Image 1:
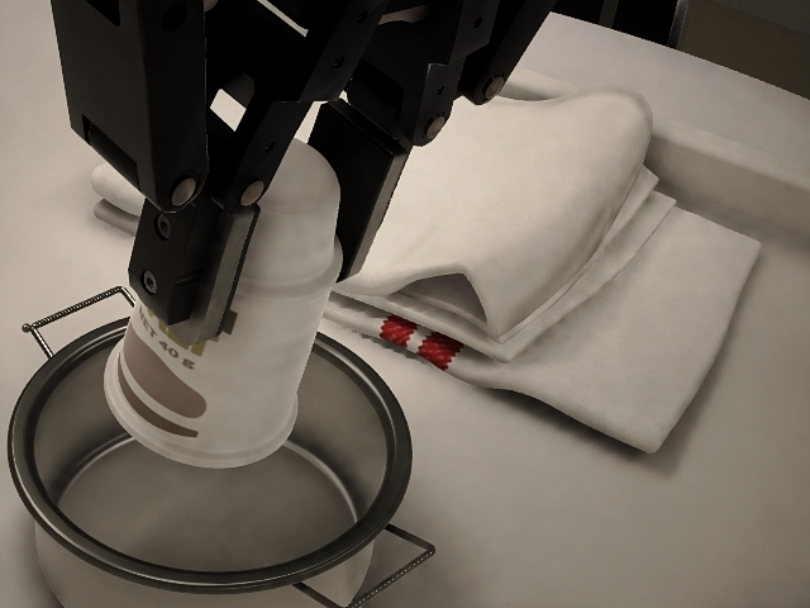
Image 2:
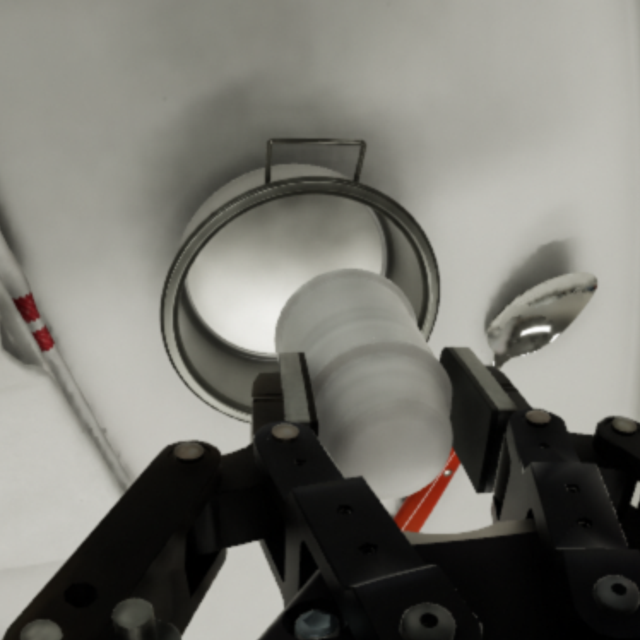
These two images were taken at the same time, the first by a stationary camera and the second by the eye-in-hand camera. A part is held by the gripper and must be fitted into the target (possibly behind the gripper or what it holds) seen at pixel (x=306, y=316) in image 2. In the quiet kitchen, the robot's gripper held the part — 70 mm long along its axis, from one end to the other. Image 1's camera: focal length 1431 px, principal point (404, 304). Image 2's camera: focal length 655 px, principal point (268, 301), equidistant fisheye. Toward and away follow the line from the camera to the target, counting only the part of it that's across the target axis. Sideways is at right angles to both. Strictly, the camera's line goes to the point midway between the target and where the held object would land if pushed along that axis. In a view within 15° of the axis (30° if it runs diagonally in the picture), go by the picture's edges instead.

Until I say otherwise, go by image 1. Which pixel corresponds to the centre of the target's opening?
(214, 432)

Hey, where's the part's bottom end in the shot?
(201, 394)

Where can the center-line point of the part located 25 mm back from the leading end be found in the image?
(226, 318)

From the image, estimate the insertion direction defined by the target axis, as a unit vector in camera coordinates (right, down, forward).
[-0.14, 0.78, 0.61]

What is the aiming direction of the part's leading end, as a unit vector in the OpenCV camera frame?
[-0.31, 0.72, 0.62]

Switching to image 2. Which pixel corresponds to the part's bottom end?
(346, 336)

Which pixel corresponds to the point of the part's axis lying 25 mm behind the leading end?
(360, 371)

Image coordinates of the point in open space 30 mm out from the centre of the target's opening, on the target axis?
(325, 365)

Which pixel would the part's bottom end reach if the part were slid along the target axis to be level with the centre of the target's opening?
(331, 305)

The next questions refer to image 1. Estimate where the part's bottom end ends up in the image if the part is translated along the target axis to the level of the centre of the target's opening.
(196, 455)

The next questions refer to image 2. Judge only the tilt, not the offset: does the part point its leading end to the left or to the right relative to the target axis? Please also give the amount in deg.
1 degree right

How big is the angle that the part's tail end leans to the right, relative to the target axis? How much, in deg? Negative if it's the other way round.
-1

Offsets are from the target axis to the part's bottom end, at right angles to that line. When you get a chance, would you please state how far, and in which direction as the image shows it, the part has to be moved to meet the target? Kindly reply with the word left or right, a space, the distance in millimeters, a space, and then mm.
left 9.2 mm

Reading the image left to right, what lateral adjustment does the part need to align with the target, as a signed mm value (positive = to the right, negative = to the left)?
-9.2 mm

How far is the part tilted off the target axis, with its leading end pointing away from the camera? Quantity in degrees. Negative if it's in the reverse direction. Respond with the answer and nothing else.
+11
